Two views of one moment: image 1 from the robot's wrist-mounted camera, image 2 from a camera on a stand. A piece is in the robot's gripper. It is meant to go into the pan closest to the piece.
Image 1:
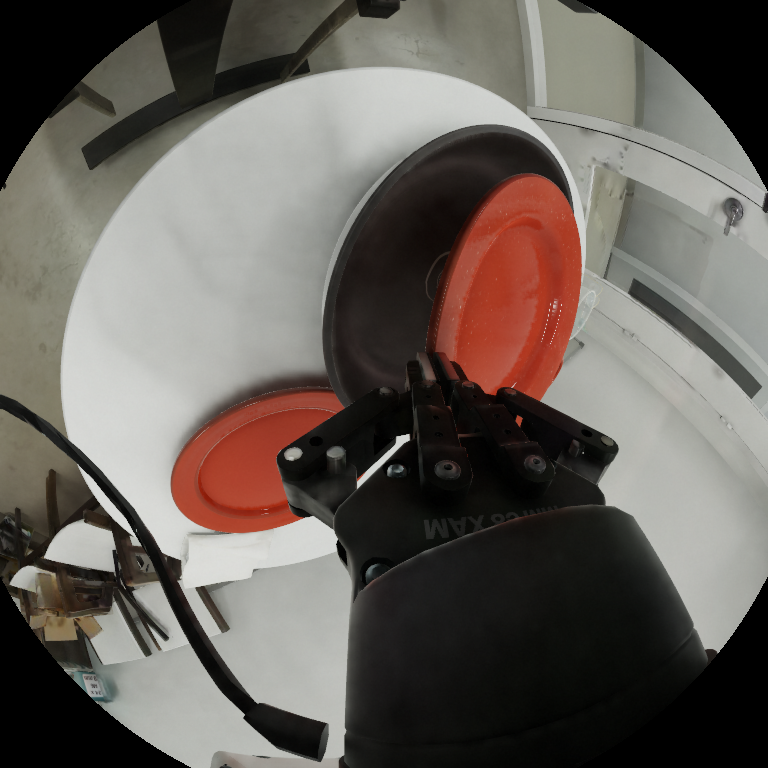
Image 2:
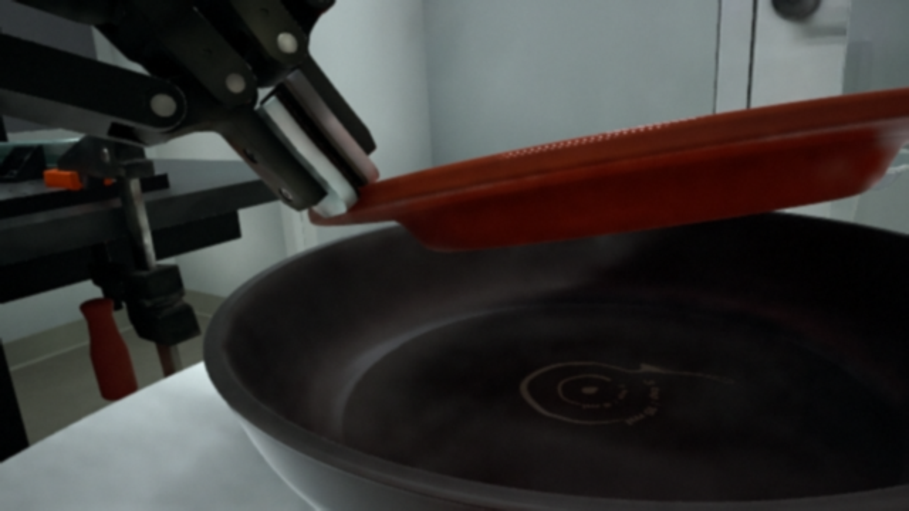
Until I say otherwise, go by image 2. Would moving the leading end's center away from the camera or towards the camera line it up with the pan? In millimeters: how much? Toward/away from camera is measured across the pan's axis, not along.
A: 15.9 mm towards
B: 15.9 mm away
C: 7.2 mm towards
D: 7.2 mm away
C
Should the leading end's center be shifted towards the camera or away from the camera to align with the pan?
Towards
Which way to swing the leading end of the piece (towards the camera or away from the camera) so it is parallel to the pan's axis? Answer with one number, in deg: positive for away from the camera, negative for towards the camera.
11
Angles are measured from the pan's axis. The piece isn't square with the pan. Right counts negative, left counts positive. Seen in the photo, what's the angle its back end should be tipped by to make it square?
-8°
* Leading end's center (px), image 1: (510, 319)
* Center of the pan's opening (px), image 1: (487, 304)
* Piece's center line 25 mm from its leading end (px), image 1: (533, 327)
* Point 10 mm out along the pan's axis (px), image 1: (495, 309)
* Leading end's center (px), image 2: (631, 223)
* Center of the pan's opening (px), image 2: (598, 275)
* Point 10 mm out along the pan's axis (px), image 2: (598, 252)
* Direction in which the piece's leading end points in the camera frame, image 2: [0.15, 0.99, 0.04]
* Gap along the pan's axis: 20.3 mm
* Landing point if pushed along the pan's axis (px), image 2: (630, 270)
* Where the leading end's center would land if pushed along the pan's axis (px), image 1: (494, 308)
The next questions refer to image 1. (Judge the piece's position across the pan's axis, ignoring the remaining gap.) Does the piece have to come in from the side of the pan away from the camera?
Yes
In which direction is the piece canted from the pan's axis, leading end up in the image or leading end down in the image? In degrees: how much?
Down, 13°
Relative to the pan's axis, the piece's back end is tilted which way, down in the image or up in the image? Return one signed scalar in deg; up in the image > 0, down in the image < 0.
13
